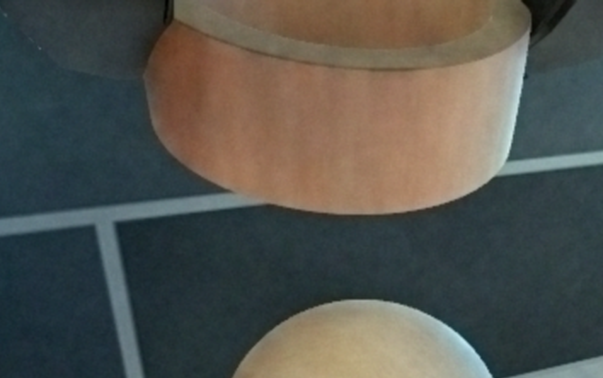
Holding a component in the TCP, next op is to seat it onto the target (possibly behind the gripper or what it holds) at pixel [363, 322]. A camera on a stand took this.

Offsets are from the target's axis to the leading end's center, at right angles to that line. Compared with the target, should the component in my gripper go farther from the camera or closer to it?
It should go closer to the camera.

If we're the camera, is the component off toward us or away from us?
away from us

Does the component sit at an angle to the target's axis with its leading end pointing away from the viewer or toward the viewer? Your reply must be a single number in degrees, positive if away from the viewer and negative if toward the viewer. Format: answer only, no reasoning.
7

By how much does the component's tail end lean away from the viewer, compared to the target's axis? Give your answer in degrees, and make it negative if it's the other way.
-7

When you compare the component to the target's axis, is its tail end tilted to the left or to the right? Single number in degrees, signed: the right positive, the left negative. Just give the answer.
2

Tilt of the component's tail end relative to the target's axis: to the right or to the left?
right

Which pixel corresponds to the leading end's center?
[338, 116]

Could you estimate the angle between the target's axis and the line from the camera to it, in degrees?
57

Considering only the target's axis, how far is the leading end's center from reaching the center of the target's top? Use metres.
0.0281 m

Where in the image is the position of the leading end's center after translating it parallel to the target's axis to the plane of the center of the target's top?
[341, 317]

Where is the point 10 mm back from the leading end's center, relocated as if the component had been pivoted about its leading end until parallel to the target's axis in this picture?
[337, 27]
